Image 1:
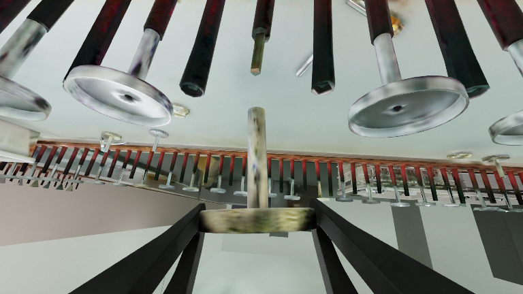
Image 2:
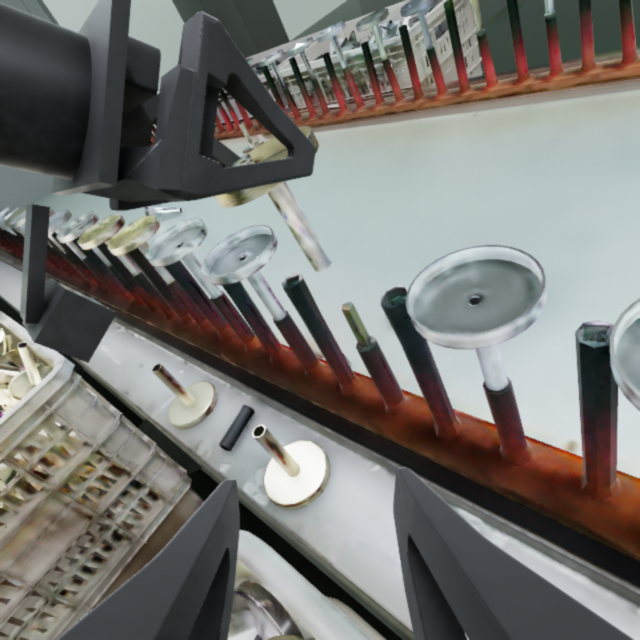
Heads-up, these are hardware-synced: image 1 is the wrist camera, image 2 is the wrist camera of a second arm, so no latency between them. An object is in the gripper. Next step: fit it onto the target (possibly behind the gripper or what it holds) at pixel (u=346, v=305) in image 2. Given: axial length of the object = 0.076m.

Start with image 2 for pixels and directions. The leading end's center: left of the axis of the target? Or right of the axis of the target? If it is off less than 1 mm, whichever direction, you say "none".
left

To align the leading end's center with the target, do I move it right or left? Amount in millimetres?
right, 1.7 mm

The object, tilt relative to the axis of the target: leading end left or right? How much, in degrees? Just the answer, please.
right, 3°

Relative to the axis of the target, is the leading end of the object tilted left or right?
right

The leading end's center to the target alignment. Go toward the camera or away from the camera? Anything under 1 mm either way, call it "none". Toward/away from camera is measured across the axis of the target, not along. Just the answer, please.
toward

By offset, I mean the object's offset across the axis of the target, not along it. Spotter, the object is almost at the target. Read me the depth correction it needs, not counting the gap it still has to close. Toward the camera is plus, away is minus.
+3.1 mm

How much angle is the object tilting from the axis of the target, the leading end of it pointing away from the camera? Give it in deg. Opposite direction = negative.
-4

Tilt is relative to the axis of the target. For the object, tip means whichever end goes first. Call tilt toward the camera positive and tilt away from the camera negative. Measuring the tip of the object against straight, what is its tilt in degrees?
+4°
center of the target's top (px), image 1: (255, 72)
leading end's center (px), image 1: (256, 111)
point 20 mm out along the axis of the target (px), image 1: (253, 93)
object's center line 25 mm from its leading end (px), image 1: (256, 143)
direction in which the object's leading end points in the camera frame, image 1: [-0.02, -0.94, 0.35]
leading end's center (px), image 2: (323, 265)
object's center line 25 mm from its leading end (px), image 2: (304, 234)
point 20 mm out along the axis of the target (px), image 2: (335, 284)
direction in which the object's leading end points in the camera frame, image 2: [0.46, 0.70, 0.54]
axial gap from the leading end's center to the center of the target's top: 35.0 mm
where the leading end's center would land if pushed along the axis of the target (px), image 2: (343, 304)
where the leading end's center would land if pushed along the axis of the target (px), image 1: (259, 72)
